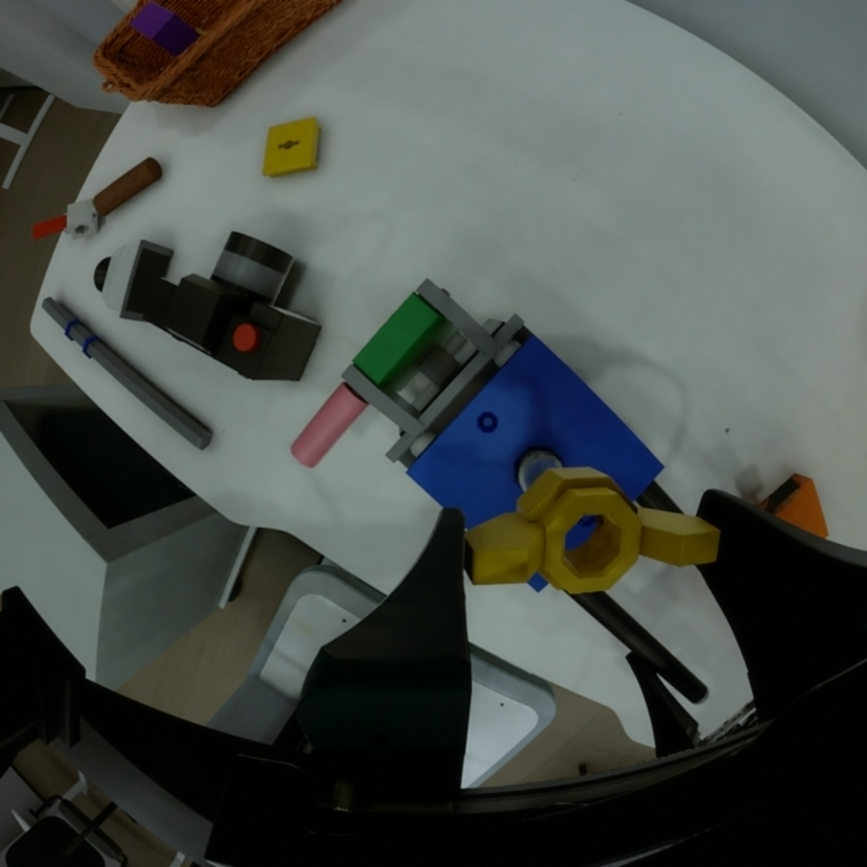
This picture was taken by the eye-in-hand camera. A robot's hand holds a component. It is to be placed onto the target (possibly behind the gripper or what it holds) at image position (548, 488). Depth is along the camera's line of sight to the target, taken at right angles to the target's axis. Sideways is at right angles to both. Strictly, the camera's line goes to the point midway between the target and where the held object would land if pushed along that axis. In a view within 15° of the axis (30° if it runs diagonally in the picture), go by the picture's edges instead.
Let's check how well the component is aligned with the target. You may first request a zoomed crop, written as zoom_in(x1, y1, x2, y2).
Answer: zoom_in(490, 420, 670, 600)
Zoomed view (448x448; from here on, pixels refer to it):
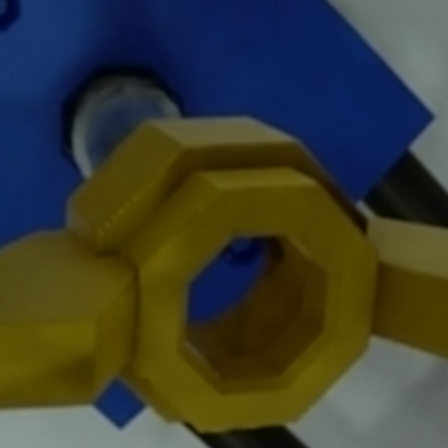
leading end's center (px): x=190, y=245
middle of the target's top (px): x=145, y=171
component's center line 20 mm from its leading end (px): x=240, y=292
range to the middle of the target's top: 16.6 cm
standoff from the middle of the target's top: 25.6 mm
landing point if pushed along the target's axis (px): x=164, y=196
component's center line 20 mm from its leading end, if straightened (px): x=217, y=297
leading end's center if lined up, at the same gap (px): x=168, y=217
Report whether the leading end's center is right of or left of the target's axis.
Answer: right
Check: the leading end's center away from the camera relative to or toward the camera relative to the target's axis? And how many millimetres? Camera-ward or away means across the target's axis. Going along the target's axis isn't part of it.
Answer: away, 5.0 mm
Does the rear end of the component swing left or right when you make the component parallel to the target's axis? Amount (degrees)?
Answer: left, 8°
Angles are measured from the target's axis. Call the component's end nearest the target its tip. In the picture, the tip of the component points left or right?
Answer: left
